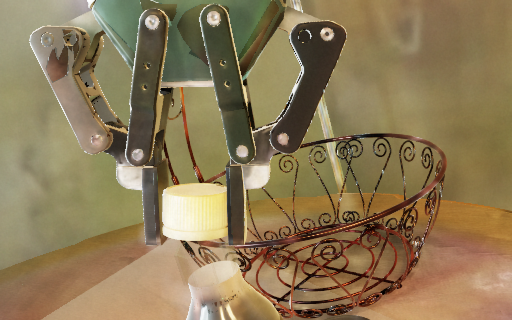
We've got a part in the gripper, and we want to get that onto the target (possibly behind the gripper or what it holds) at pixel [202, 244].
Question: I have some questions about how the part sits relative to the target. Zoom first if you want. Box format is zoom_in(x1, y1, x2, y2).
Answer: zoom_in(140, 160, 260, 280)
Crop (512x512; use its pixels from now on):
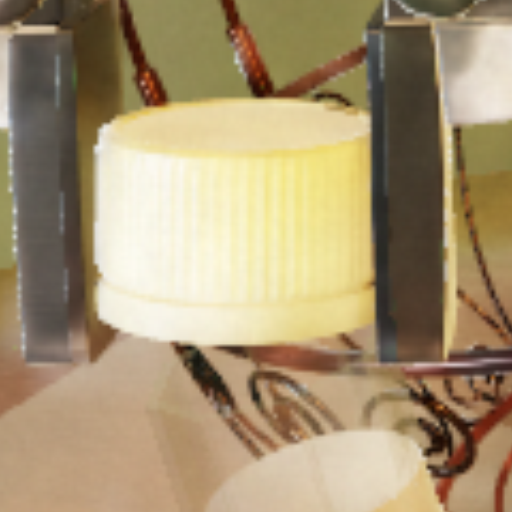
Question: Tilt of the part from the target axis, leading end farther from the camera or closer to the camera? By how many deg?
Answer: Closer, 4°
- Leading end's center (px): [246, 302]
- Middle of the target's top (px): [265, 359]
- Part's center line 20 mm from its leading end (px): [245, 124]
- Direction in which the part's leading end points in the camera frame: [-0.01, 0.99, 0.14]
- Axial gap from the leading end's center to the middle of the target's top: 5.7 mm
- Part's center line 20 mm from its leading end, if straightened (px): [193, 136]
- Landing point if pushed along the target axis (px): [261, 348]
